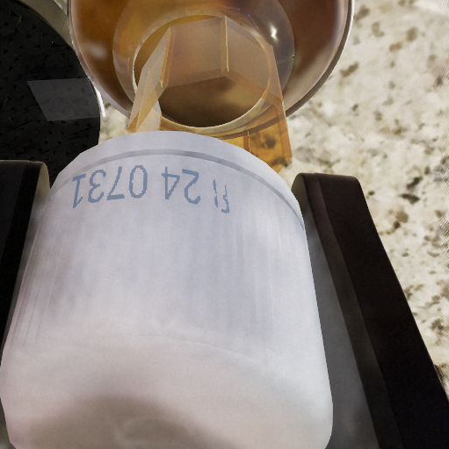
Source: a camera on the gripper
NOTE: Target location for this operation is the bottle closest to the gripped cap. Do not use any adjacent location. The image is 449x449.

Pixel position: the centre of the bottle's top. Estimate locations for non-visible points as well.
x=209, y=143
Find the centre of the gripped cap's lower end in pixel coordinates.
x=170, y=235
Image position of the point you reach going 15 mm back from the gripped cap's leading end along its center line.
x=162, y=344
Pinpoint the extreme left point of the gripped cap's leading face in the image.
x=42, y=226
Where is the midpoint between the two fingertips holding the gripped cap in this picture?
x=162, y=220
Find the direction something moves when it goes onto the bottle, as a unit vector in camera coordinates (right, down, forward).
[0.11, -0.54, 0.83]
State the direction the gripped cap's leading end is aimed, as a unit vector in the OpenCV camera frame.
[0.10, -0.63, 0.77]
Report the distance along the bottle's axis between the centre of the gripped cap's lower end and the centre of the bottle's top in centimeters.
2.64 cm
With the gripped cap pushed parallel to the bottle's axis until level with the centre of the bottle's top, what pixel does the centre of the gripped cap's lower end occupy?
x=182, y=126
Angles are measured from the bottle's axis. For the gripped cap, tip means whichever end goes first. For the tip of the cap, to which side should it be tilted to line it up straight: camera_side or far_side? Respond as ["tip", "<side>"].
["tip", "far_side"]
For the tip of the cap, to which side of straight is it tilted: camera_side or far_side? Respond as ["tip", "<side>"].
["tip", "camera_side"]
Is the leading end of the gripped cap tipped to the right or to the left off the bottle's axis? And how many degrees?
1° left
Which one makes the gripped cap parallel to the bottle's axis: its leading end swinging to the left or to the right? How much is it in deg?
1° right
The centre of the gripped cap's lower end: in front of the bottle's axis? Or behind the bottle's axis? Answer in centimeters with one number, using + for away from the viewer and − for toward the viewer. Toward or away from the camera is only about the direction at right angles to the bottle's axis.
-0.27
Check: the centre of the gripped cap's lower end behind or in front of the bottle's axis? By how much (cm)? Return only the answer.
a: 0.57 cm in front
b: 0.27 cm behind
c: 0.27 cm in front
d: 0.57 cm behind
c
